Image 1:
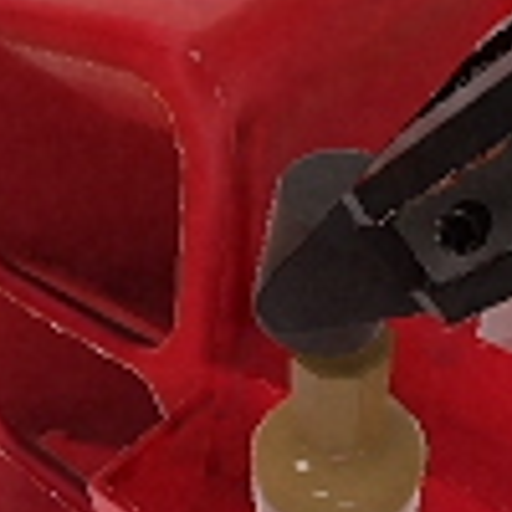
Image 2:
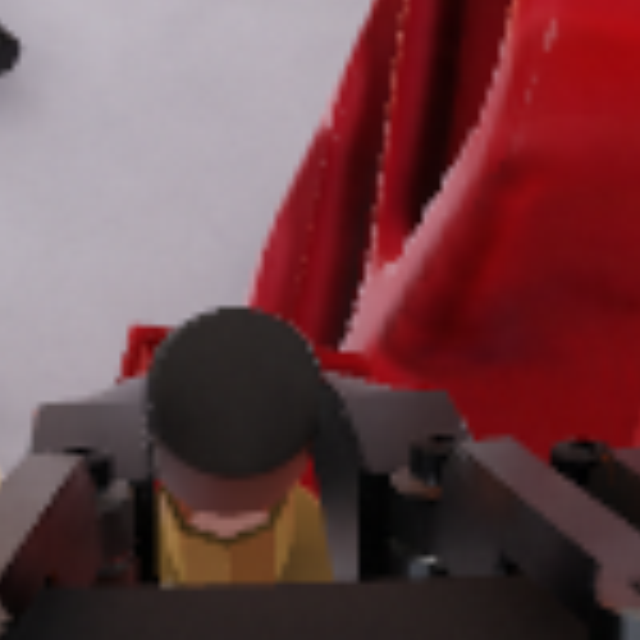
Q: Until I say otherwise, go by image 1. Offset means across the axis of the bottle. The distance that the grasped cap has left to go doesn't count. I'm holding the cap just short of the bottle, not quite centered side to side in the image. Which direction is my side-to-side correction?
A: Rightward.

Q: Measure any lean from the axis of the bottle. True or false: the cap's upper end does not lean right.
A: false

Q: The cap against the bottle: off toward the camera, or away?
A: away

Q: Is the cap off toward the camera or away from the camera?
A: away from the camera
